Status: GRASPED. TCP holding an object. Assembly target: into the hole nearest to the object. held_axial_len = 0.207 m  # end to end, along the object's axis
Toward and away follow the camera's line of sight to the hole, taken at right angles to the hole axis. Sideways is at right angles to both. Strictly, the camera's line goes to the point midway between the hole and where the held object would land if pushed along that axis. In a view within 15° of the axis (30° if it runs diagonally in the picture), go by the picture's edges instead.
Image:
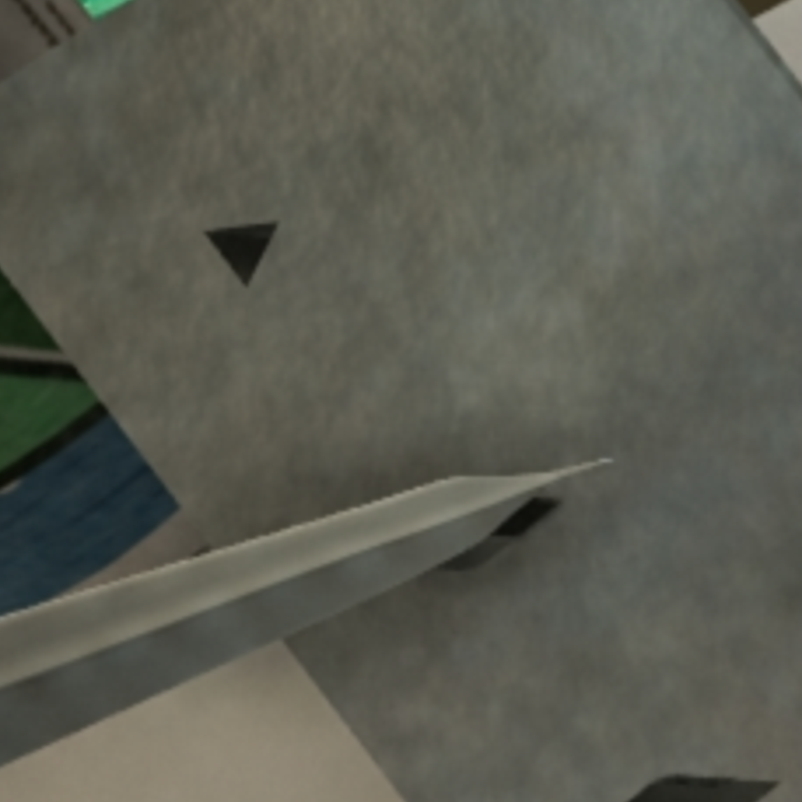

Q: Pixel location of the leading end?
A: (515, 489)

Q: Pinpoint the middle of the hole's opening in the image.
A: (459, 530)

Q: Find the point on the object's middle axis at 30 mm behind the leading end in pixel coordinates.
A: (153, 623)

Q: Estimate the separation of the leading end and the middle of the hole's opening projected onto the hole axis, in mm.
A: 5.8 mm

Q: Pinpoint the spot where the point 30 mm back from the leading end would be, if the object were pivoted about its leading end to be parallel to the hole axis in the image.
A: (164, 623)

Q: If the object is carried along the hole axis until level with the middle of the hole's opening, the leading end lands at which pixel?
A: (550, 476)

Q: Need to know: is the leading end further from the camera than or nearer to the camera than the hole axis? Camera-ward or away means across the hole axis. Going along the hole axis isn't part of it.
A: nearer

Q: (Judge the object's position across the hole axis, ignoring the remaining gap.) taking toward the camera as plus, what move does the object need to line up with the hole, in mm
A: -7.1 mm

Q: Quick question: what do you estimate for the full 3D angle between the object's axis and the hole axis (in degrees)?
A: 1°
